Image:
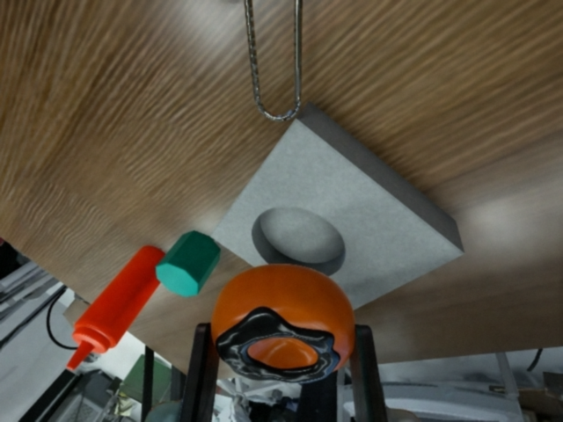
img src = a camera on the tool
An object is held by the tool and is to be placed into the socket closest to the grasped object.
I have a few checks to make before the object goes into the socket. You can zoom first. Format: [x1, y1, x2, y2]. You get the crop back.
[180, 72, 530, 422]
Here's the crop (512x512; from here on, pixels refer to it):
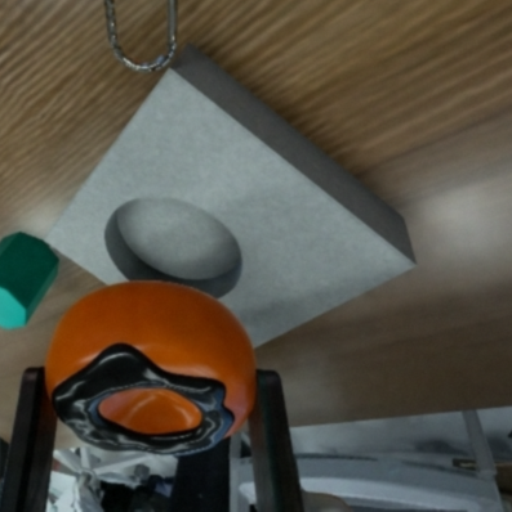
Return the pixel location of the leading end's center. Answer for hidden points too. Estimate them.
[152, 335]
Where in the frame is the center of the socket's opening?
[170, 254]
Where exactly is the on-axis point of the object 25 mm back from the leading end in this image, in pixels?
[150, 415]
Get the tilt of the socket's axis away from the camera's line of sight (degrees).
45.5°
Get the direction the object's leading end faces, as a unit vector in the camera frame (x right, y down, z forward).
[0.03, -0.61, 0.79]
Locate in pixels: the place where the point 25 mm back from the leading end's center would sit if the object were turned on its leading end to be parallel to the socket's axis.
[126, 411]
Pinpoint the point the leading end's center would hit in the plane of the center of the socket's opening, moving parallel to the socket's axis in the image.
[189, 229]
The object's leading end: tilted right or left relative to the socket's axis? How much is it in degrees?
Left, 14.8°
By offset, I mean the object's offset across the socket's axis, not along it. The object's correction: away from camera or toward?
Away from the camera.
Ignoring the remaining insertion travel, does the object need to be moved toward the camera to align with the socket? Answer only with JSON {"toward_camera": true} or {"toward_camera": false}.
{"toward_camera": false}
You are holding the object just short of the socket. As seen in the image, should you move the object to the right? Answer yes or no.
No
